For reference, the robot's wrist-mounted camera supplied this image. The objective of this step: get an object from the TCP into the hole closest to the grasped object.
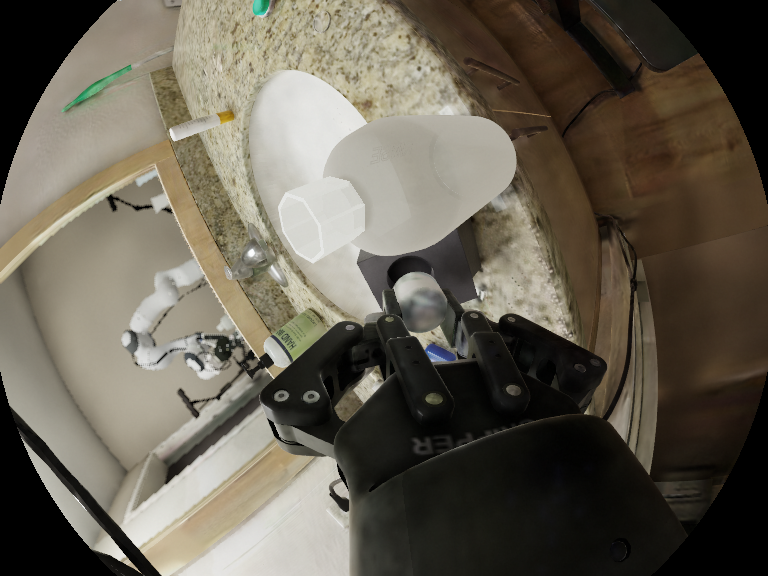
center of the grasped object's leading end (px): (415, 294)
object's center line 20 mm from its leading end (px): (422, 310)
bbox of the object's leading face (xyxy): [391, 271, 439, 315]
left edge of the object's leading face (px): (391, 298)
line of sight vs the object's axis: 29.1°
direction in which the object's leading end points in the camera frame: [-0.08, -0.43, 0.90]
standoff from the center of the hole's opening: 20.4 mm
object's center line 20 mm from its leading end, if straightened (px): (418, 312)
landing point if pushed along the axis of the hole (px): (413, 278)

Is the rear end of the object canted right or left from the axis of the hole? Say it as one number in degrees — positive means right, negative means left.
7.1

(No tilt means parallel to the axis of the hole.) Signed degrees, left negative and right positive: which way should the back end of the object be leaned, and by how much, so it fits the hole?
-7.1°

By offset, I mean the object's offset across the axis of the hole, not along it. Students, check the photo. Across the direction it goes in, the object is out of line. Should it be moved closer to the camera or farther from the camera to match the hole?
Closer

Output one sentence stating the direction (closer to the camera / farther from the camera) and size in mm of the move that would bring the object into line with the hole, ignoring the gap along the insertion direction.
Move it 1.2 mm closer to the camera.

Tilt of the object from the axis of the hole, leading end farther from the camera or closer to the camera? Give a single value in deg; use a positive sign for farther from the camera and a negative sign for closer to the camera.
4.2

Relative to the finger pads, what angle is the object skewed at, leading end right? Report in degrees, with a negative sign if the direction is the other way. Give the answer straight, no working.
-1.1
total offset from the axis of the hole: 2.5 mm
